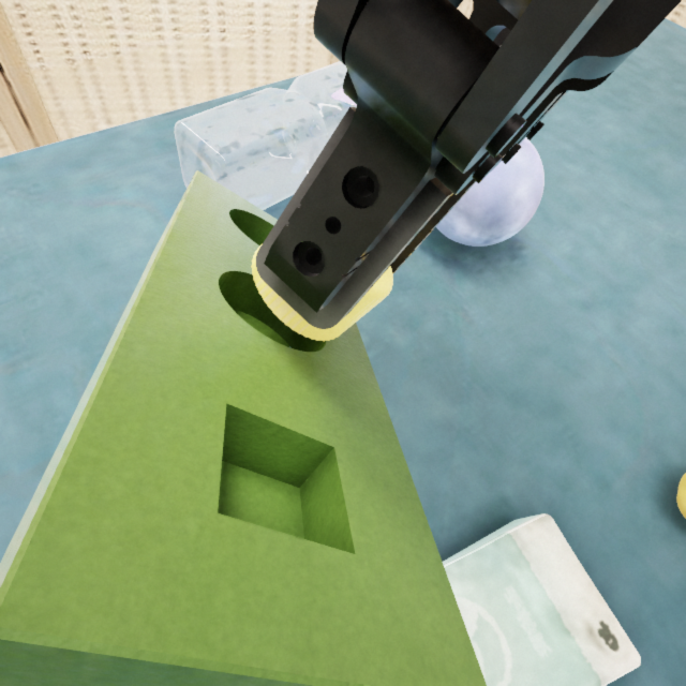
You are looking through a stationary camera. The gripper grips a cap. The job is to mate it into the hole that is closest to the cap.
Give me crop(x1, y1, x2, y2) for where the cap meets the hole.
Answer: crop(180, 200, 380, 400)
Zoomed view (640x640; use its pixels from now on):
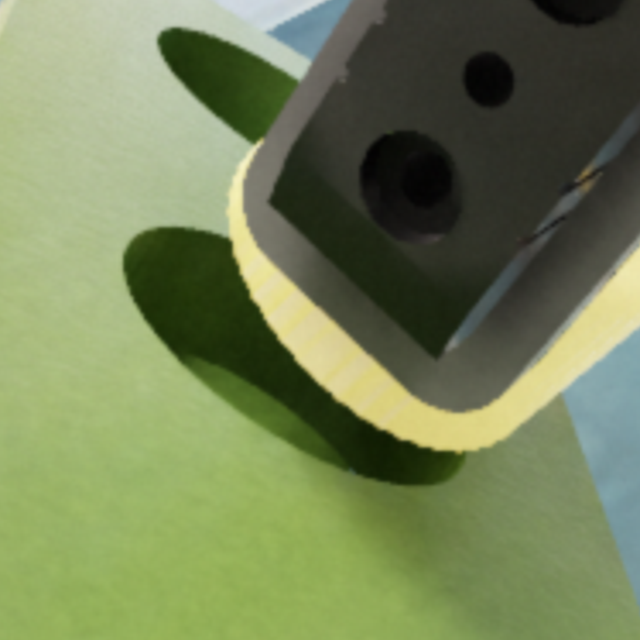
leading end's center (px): (384, 293)
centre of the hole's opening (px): (303, 351)
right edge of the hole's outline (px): (464, 462)
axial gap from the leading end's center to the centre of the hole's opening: 6.2 mm
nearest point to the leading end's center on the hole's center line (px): (345, 289)
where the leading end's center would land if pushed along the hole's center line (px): (343, 352)
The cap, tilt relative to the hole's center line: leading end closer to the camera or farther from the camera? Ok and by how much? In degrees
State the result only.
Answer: 14° farther
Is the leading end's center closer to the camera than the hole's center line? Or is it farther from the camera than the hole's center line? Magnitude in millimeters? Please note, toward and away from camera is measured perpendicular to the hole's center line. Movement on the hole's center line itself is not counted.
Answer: 4.5 mm farther
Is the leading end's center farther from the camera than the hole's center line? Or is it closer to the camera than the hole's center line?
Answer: farther
